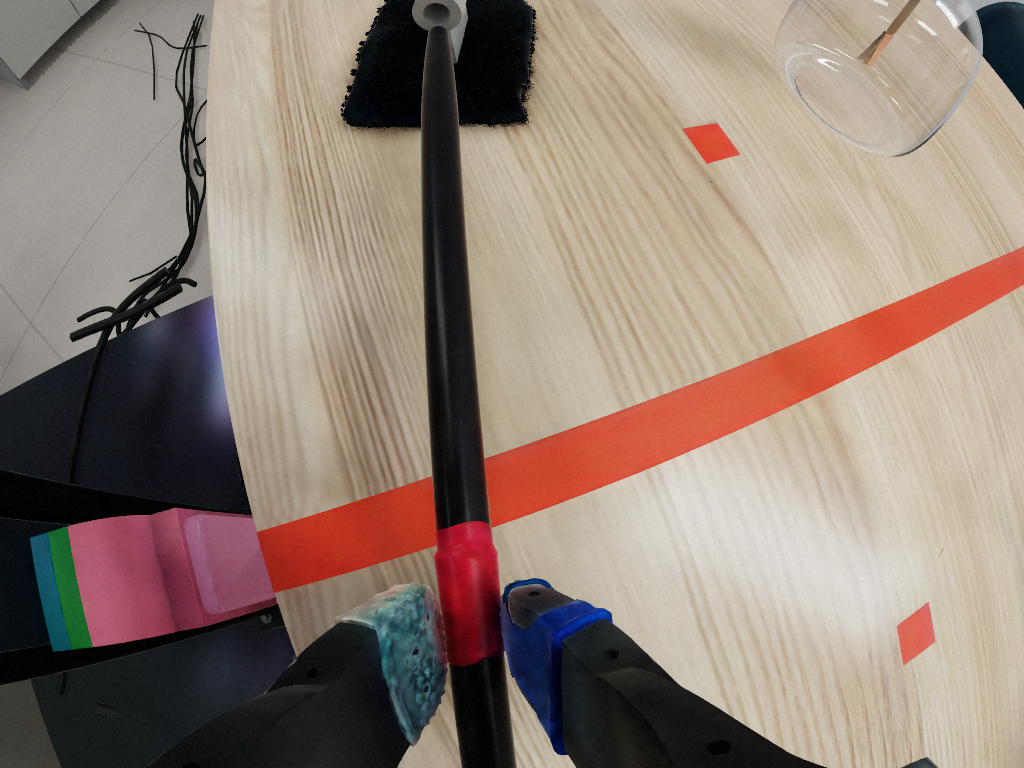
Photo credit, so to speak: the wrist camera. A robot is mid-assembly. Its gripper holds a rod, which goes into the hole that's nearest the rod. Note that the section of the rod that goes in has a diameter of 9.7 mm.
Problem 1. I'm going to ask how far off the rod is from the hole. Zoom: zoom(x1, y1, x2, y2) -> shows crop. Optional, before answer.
zoom(370, 0, 480, 110)
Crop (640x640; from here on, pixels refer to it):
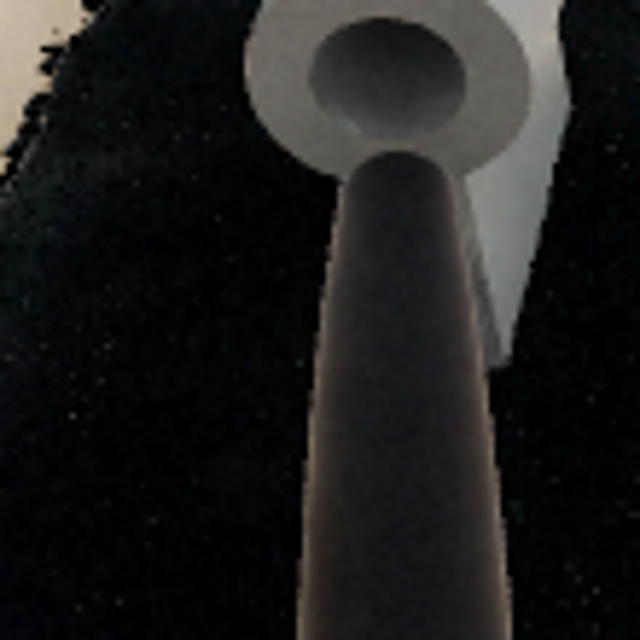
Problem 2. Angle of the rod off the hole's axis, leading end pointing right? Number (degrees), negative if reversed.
-9
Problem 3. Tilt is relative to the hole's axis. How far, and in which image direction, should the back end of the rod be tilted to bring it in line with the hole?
9° to the left
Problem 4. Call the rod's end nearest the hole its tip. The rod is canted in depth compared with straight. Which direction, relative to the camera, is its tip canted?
Away from the camera
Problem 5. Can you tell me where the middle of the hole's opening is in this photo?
(387, 80)
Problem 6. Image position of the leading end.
(396, 179)
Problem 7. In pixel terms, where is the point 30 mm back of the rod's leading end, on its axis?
(398, 436)
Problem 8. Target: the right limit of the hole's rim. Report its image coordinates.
(464, 99)
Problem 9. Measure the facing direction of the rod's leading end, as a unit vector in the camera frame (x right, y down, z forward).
[-0.10, -0.94, 0.31]
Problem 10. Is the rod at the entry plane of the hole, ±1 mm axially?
no
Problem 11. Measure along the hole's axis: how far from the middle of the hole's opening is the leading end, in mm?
8.6 mm
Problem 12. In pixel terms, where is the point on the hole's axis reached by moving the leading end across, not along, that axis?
(364, 148)
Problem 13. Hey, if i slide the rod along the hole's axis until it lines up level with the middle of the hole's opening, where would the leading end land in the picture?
(418, 109)
